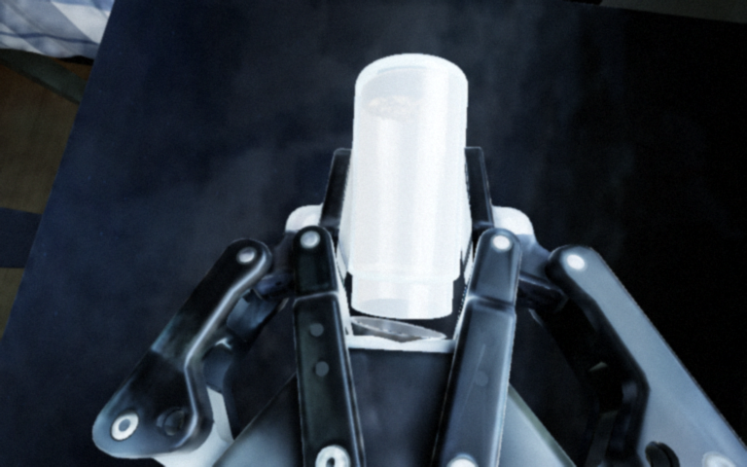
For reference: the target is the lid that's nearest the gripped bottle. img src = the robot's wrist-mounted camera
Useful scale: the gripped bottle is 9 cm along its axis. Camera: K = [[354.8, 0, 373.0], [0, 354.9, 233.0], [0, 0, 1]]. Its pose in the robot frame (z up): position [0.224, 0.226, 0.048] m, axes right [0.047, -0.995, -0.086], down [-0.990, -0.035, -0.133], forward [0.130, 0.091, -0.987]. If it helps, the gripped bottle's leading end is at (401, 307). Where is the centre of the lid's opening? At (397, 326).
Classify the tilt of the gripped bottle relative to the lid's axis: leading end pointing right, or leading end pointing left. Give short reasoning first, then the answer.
Leading end at (401, 307)
50 mm back along its center line: (406, 178)
If it were straight, that would be at (421, 183)
The difference has a component of 15.4 px left
At about 2.54 px/mm, that's 15.4 / 2.54 = 6.1 mm
Its back end leans asin(6.1 / 50) = 7° that way, so its leading end points right
Answer: Right
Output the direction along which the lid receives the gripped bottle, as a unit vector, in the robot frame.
[-0.99, 0.13, 0.01]
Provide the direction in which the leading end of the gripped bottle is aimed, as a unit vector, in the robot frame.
[-0.99, 0.01, -0.14]
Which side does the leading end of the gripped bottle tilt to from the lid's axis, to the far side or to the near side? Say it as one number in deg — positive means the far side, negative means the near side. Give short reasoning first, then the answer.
If it were straight, the gripped bottle would be seen about 86° from end-on
It's seen about 78° from end-on
Its back end leans 86 - 78 = 8° to the near side, so its leading end points to the far side
Answer: +8
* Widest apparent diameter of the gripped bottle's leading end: 100 px
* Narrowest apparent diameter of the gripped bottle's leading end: 21 px
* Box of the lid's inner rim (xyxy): [352, 317, 442, 337]
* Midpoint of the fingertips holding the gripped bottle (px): (406, 163)
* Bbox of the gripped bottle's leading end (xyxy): [351, 297, 451, 319]
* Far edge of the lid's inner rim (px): (398, 322)
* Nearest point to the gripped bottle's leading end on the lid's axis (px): (401, 303)
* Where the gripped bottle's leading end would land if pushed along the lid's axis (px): (396, 334)
